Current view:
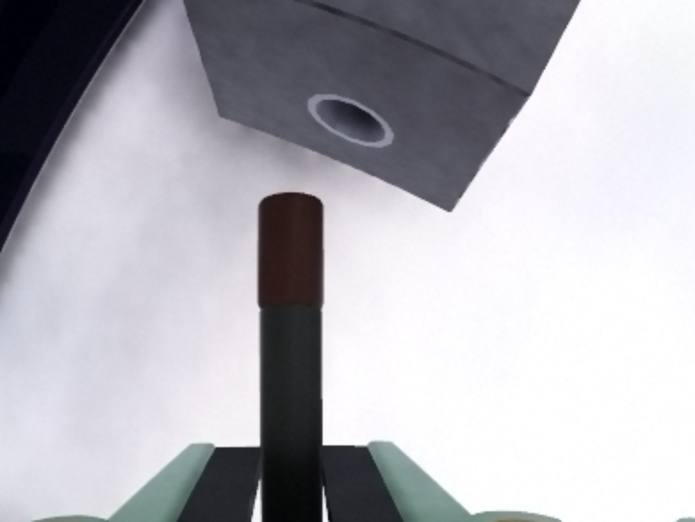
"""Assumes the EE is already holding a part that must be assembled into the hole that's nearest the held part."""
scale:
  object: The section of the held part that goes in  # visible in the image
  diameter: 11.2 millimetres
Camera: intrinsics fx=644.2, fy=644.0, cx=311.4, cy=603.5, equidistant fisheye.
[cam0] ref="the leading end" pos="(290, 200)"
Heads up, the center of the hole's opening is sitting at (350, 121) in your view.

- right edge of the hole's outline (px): (384, 138)
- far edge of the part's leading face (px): (286, 210)
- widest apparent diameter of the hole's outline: 76 px
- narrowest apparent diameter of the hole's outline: 31 px
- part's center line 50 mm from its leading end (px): (291, 486)
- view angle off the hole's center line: 64°
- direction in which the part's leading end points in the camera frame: [0.00, -0.96, -0.28]
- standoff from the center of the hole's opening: 19.0 mm
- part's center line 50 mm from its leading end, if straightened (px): (164, 460)
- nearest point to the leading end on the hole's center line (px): (302, 205)
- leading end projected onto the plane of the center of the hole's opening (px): (338, 115)
